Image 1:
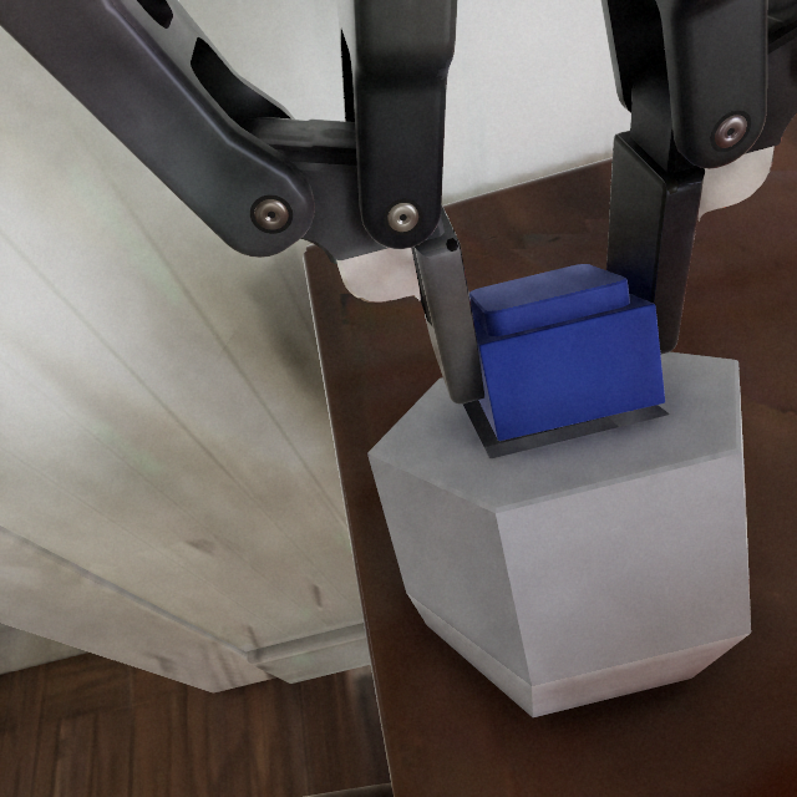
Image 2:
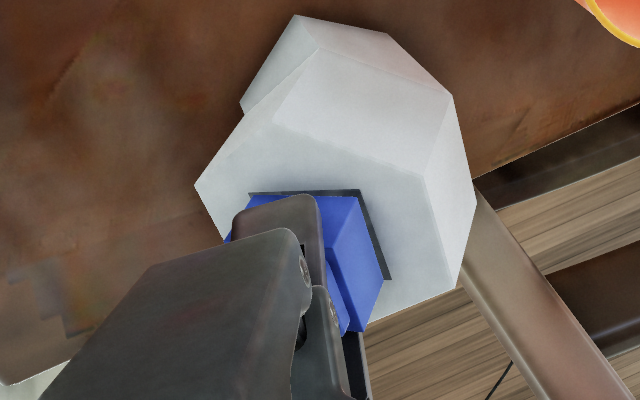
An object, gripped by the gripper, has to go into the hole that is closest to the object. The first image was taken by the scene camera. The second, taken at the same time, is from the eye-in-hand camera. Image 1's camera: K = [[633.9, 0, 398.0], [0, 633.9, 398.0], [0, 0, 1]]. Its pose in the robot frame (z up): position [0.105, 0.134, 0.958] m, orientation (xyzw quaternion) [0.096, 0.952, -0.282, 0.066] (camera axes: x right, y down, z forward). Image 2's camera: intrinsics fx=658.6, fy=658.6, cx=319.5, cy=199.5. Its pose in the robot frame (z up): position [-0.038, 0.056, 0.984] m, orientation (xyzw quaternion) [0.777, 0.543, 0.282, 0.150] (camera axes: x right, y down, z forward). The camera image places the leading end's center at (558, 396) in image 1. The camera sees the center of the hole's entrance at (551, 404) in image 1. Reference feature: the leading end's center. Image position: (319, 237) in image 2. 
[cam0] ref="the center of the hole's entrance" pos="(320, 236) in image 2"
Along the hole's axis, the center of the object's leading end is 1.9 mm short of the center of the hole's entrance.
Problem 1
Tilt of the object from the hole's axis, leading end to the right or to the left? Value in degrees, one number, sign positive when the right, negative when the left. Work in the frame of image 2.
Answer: 1

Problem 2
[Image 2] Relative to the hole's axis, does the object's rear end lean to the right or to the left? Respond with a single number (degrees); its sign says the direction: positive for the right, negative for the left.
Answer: -1

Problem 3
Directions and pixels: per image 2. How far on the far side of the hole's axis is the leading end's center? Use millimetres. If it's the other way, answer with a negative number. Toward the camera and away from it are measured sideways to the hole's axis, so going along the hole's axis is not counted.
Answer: -1.7

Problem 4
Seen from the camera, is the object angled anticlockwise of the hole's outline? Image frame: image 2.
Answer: No

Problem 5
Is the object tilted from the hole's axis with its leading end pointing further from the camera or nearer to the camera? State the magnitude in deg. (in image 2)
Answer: 1 deg nearer
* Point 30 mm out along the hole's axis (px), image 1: (529, 265)
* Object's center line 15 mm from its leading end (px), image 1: (547, 327)
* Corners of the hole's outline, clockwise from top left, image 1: (459, 397), (600, 362), (670, 414), (489, 459)
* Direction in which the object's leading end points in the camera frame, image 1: [0.23, 0.92, 0.31]
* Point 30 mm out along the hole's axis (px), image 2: (281, 318)
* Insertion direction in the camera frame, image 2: [0.33, -0.65, 0.68]
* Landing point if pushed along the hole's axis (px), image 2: (321, 233)
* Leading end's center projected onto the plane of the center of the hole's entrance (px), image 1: (559, 404)
